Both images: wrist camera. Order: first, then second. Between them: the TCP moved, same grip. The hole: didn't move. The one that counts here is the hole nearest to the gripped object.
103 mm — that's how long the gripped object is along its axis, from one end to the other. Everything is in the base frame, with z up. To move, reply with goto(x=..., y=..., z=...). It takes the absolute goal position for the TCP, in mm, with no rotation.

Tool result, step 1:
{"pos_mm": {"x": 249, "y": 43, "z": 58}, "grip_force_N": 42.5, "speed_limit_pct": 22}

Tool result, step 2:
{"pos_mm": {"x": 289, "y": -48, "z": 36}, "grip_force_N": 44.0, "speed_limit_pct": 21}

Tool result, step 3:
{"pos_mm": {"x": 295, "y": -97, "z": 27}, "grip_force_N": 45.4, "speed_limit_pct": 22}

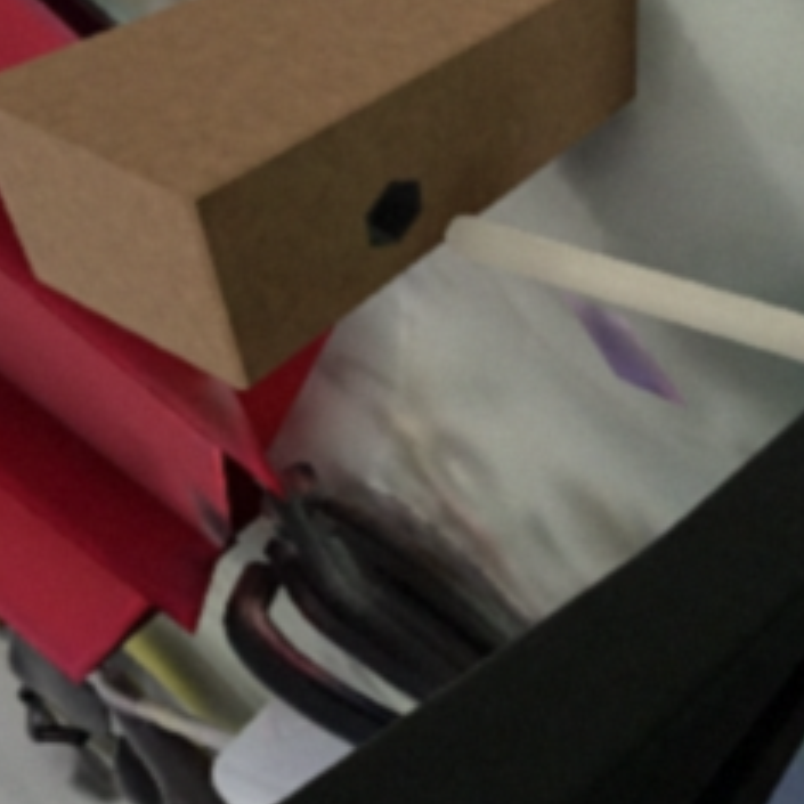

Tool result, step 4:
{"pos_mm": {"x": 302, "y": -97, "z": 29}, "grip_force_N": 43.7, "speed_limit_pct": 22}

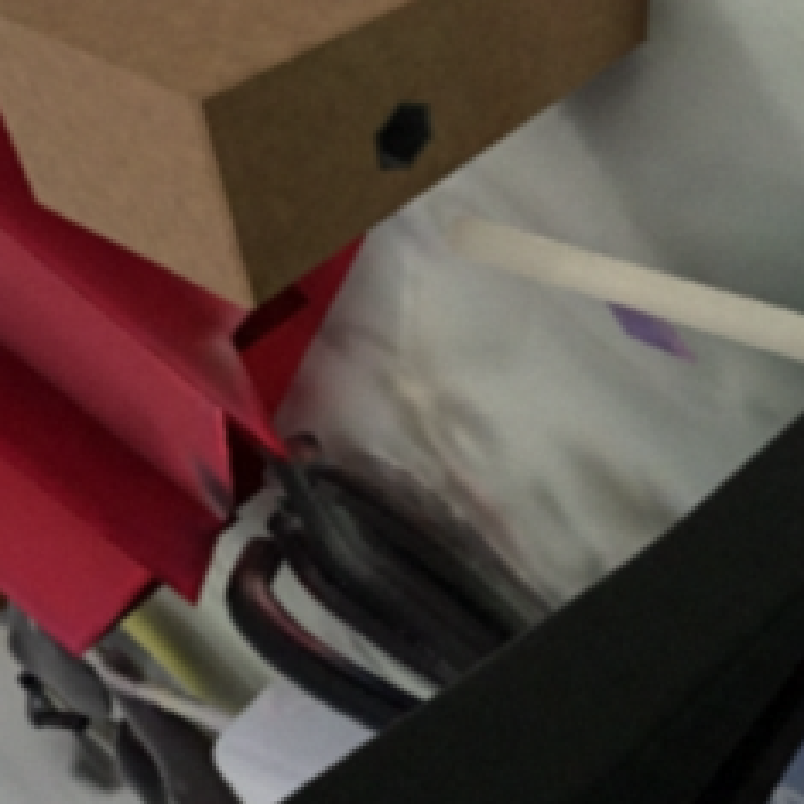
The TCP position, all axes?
{"x": 302, "y": -97, "z": 29}

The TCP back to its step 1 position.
goto(x=249, y=43, z=58)
